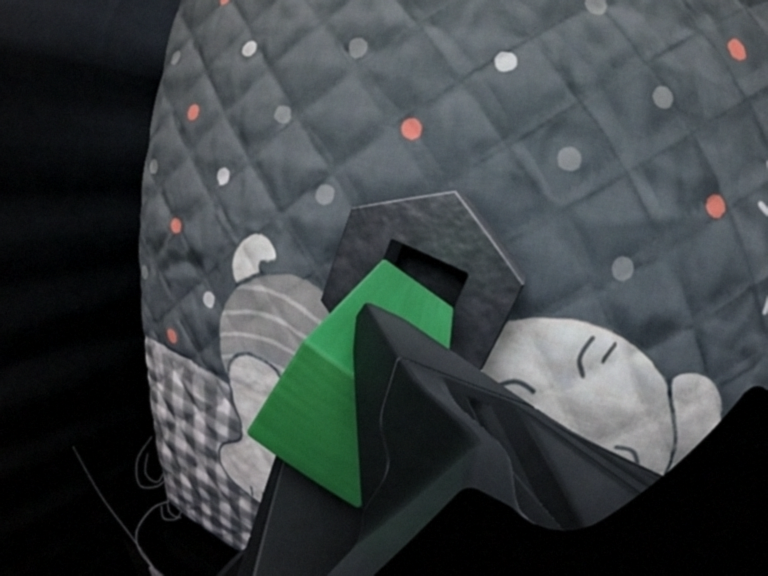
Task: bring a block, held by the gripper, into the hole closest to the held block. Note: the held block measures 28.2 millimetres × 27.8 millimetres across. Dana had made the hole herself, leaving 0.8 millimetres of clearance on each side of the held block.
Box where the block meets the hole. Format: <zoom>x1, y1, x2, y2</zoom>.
<zoom>160, 180, 490, 510</zoom>
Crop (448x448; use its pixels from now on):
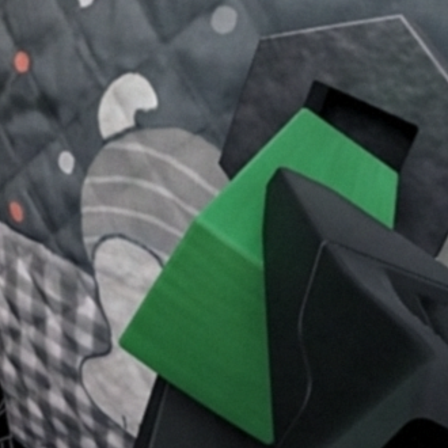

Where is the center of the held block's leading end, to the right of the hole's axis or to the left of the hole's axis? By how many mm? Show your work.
Leading end at x=320, y=183, hole at x=344, y=154
Gap along the axis ≈ 8.2 mm
Pushed straight in, it lands at x=330, y=175
Its miss has a component of 13.8 px left
Scale that way ≈ 3.69 px/mm
Offset = 13.8 / 3.69 = 3.7 mm
So: 3.7 mm left

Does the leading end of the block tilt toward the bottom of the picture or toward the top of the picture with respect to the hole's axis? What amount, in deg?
5 degrees up

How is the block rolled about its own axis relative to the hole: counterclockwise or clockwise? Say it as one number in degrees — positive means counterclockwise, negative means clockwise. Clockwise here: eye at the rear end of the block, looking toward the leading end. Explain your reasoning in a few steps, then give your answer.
Across its leading end, its midline runs from x=273, y=150 to x=366, y=215
Matched to the hole, that would run from x=268, y=161 to x=372, y=205
So it's rolled about 14° clockwise
So: -14

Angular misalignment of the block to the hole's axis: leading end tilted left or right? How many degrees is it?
10 degrees left

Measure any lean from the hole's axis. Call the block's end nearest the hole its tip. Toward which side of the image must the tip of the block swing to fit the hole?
Right

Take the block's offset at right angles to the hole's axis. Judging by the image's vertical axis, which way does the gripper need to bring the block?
Up

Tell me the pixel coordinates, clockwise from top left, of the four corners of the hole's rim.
x=313, y=78, x=419, y=127, x=374, y=228, x=276, y=178

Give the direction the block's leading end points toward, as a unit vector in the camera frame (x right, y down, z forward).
[0.20, -0.27, 0.94]

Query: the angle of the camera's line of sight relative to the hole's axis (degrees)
20

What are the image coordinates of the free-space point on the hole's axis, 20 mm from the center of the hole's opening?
x=318, y=171

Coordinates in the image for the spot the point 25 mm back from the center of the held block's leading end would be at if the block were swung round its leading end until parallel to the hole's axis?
x=280, y=212

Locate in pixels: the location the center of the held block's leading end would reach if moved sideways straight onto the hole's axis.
x=334, y=160

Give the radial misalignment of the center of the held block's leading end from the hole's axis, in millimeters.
7.1
